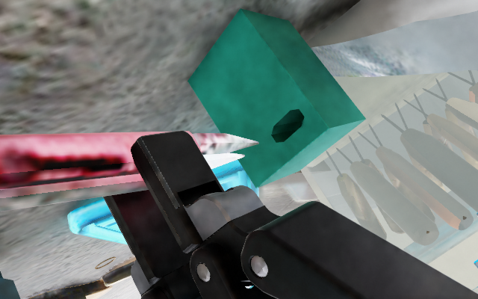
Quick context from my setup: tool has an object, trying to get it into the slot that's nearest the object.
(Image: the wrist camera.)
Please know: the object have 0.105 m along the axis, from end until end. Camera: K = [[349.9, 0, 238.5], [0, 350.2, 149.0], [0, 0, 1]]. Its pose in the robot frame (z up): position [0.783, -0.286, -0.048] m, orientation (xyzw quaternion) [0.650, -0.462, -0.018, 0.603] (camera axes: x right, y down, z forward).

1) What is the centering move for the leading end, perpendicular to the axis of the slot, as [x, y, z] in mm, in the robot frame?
[8.5, 0.0, -3.7]
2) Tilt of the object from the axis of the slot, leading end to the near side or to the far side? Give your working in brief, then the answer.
Leading end at (251, 149)
50 mm back along its center line: (162, 156)
If it were straight, that would be at (168, 170)
The difference has a component of 3.3 px to the far side
At about 1.74 px/mm, that's 3.3 / 1.74 = 1.9 mm
Its rear end leans asin(1.9 / 50) = 2° that way, so its leading end points to the near side
Answer: Near side
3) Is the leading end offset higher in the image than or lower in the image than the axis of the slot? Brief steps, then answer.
Leading end at (251, 149), slot at (287, 126)
Gap along the axis ≈ 26.3 mm
Pushed straight in, it lands at (280, 141)
Its miss has a component of 13.6 px toward the bottom of the picture
Scale that way ≈ 1.91 px/mm
Offset = 13.6 / 1.91 = 7.1 mm
Answer: Lower
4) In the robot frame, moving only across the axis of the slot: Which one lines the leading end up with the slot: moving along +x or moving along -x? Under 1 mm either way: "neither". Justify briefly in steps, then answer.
Move toward the bottom of the picture ≈ -7.1 mm, along [-0.44, 0.00, 0.90]
Move to the far side ≈ -5.9 mm, along [-0.90, 0.00, -0.44]
x: -7.1 × -0.44 + -5.9 × -0.9 = 8.4 mm
Answer: +x
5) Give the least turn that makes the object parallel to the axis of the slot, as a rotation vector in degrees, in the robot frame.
[7, 0, 1]
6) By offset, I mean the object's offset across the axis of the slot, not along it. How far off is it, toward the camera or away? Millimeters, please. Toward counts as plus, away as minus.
-5.9 mm
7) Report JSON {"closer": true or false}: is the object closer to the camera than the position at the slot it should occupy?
{"closer": false}
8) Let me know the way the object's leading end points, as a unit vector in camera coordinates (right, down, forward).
[0.67, -0.05, 0.74]
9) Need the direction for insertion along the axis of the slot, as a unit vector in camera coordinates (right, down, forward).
[0.62, -0.15, 0.77]
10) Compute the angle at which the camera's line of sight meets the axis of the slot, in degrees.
31°
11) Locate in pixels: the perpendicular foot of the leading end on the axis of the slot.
(257, 132)
